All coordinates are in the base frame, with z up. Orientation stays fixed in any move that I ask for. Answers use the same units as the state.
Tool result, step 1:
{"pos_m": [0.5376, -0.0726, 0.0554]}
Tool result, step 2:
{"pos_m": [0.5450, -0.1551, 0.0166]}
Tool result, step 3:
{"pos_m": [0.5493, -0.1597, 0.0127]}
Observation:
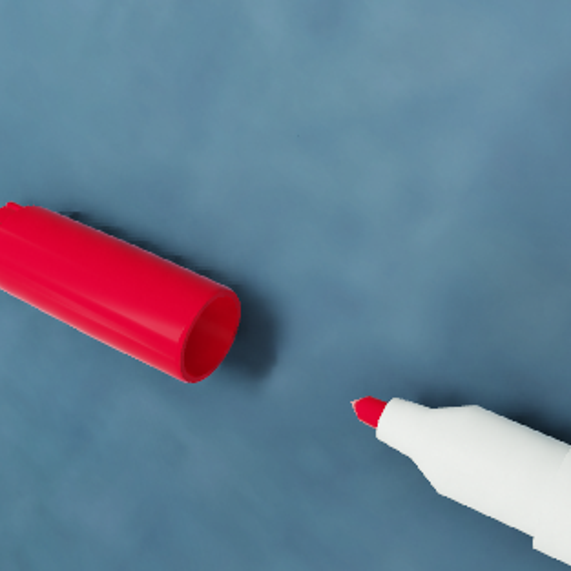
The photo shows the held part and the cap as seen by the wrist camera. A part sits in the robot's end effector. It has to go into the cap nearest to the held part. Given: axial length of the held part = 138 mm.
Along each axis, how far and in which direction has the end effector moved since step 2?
[0.0043, -0.0046, -0.0039]
